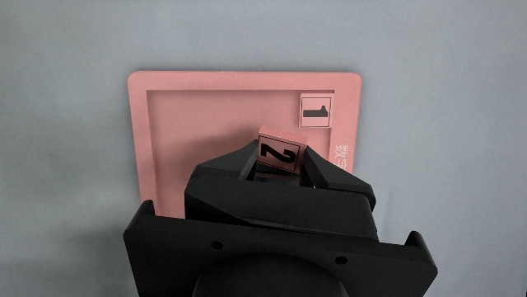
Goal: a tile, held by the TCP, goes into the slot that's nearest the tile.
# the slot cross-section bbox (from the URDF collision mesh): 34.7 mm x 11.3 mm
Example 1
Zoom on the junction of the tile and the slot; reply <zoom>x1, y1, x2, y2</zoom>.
<zoom>220, 120, 320, 220</zoom>
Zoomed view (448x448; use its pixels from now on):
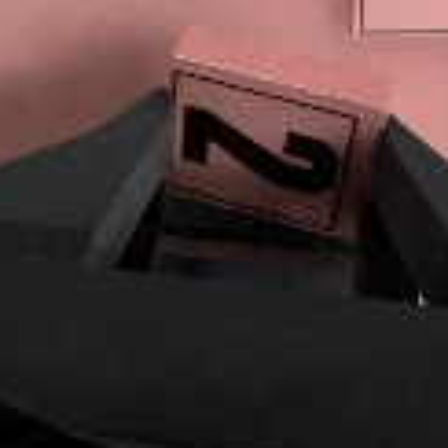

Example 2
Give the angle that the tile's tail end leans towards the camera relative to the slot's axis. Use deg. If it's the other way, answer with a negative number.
0

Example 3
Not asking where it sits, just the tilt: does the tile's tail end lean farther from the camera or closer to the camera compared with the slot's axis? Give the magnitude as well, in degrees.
0°

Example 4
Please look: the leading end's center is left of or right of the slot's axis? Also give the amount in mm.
0 mm

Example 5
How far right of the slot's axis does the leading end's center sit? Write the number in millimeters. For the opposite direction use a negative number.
0

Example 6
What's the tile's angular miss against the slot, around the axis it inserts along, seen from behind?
11 degrees clockwise

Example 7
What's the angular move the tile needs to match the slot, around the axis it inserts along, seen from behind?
11 degrees counterclockwise

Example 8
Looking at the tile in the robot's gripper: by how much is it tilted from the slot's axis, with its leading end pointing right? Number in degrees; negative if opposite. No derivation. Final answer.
1

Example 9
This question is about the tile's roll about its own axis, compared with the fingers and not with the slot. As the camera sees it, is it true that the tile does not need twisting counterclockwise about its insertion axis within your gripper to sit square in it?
No

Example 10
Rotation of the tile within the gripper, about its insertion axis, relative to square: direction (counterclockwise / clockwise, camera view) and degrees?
clockwise, 11°

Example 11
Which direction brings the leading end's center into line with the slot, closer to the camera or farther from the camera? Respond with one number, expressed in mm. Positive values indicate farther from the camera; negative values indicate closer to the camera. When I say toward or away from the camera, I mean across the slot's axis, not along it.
2
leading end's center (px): (262, 200)
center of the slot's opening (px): (257, 216)
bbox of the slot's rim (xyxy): [142, 174, 367, 258]
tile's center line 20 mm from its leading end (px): (276, 113)
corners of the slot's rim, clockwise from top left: (151, 174), (367, 200), (367, 258), (142, 232)
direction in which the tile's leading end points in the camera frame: [-0.06, 0.65, 0.76]
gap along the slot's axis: 7 mm
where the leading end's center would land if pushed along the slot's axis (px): (258, 227)
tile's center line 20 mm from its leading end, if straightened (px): (277, 114)
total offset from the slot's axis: 2 mm
